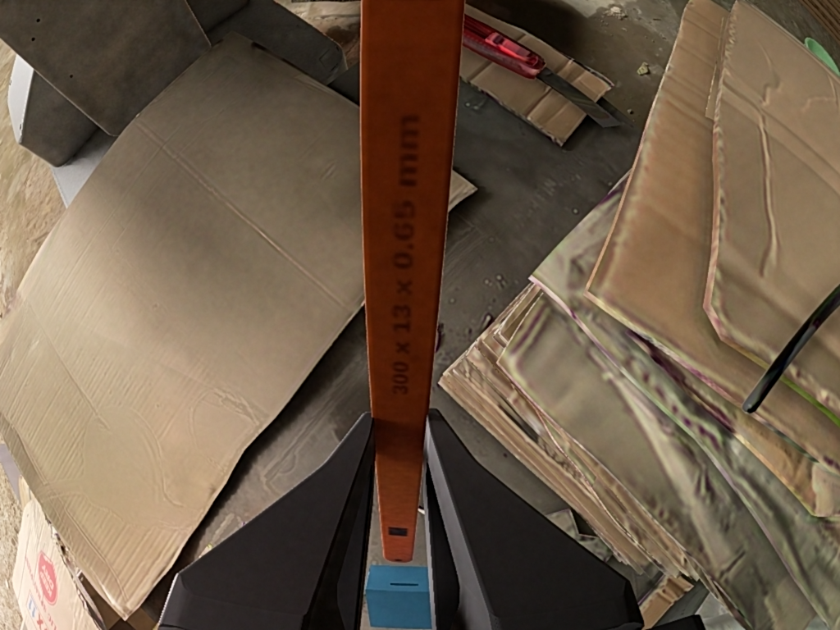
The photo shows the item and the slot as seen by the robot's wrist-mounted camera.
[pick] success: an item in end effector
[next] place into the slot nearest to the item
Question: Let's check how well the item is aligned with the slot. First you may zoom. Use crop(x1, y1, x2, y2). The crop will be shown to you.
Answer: crop(330, 470, 470, 610)
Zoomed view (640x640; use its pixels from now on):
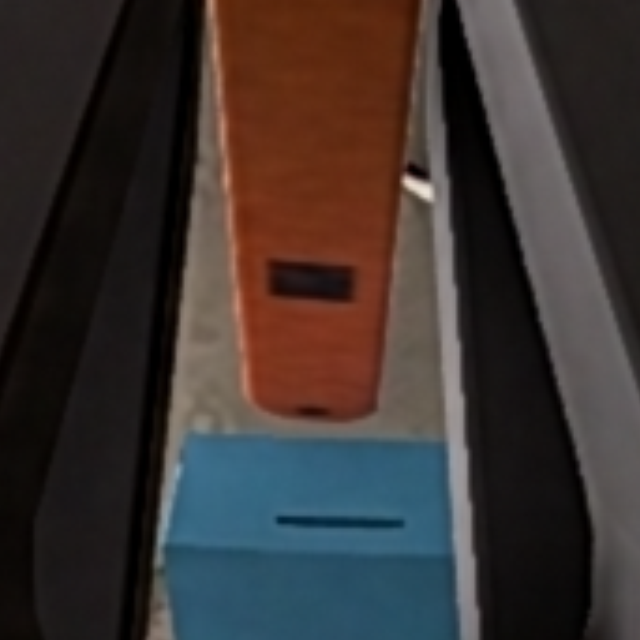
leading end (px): [312, 419]
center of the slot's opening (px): [340, 522]
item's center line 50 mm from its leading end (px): [313, 274]
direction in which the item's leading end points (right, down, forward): [-0.05, 0.77, 0.64]
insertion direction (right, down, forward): [0.02, 0.99, 0.15]
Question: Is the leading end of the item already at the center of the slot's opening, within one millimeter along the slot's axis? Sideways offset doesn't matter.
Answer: no
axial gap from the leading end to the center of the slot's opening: 18 mm
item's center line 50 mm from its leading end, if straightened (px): [290, 66]
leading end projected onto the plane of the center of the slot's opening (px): [319, 525]
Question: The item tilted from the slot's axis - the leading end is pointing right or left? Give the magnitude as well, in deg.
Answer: left, 1.3 degrees
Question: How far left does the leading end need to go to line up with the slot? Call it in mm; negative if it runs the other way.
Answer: -2
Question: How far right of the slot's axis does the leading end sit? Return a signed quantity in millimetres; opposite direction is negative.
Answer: -2
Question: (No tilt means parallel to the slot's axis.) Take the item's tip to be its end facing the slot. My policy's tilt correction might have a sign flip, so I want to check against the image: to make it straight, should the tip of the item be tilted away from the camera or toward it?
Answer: The tip should be tilted toward the camera.
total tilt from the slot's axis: 31.2 degrees
